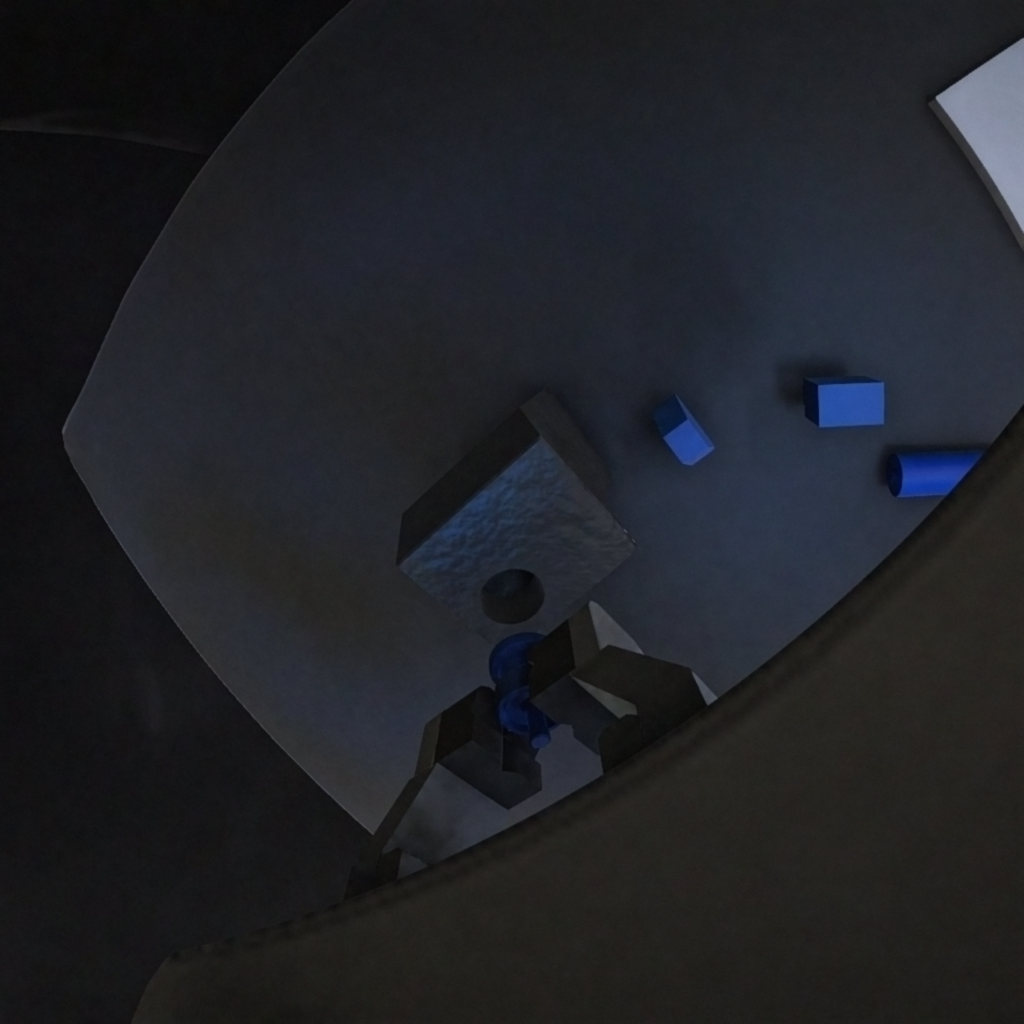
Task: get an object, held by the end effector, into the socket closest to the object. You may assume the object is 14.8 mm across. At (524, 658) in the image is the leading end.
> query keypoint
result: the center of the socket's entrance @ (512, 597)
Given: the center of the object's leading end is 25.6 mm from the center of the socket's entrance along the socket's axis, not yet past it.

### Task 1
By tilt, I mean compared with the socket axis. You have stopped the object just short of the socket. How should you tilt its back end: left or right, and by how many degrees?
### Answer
Right, 2.9°
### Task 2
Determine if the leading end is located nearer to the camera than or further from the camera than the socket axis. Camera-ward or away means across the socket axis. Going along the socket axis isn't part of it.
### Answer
nearer
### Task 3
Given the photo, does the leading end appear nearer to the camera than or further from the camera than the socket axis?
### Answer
nearer
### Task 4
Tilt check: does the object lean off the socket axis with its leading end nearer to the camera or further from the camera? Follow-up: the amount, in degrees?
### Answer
1.3° nearer
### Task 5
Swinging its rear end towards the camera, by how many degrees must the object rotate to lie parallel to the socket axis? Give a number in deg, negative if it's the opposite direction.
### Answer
1.3
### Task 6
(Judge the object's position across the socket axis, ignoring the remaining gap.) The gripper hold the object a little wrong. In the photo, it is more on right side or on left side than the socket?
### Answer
Left side
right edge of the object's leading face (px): (560, 650)
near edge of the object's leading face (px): (517, 631)
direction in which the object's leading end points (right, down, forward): [-0.09, -0.42, 0.90]
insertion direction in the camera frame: [-0.14, -0.39, 0.91]
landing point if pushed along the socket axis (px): (508, 593)
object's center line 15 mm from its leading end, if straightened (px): (537, 709)
